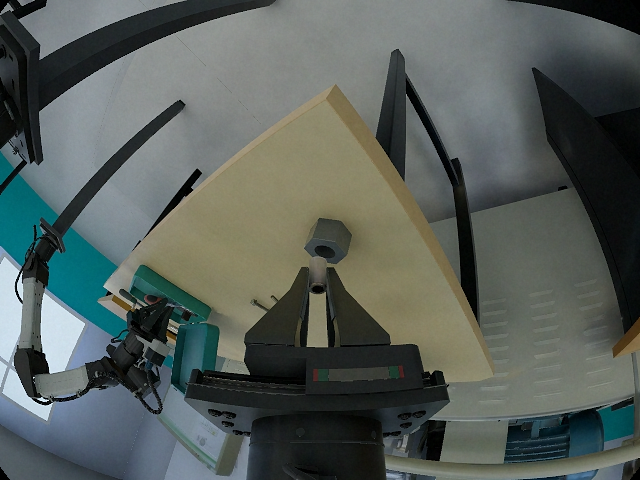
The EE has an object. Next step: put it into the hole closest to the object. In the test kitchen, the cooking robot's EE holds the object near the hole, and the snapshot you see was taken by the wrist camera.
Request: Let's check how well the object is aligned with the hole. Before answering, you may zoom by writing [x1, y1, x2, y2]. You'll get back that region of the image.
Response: [270, 220, 370, 320]
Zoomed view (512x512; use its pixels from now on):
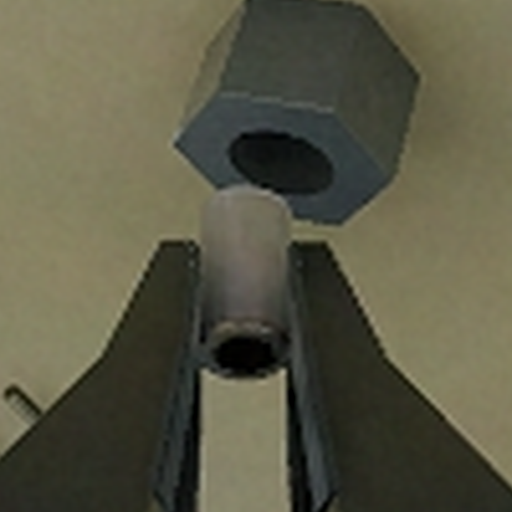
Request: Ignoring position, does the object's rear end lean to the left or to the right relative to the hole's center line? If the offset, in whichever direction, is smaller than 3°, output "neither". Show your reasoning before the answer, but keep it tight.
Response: Leading end at [245, 214]
20 mm back along its center line: [244, 338]
If it were straight, that would be at [202, 347]
The difference has a component of 36.9 px to the right
At about 8.25 px/mm, that's 36.9 / 8.25 = 4.5 mm
Its rear end leans asin(4.5 / 20) = 13° that way, so its leading end points to the left
Final answer: right
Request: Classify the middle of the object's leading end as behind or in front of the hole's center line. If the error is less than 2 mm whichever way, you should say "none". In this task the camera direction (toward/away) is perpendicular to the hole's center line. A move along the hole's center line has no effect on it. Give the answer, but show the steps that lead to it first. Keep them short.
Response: Leading end at [245, 214], hole at [281, 164]
Gap along the axis ≈ 12.5 mm
Pushed straight in, it lands at [269, 138]
Its miss has a component of 21.0 px toward the viewer
Scale that way ≈ 4.11 px/mm
Offset = 21.0 / 4.11 = 5.1 mm
Final answer: in front
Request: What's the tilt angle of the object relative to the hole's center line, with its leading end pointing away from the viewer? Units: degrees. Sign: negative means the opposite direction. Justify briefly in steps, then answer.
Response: If it were straight, the object would be seen about 59° from end-on
It's seen about 48° from end-on
Its rear end leans 59 - 48 = 11° toward the viewer, so its leading end points away from the viewer
Final answer: +11
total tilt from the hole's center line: 17°
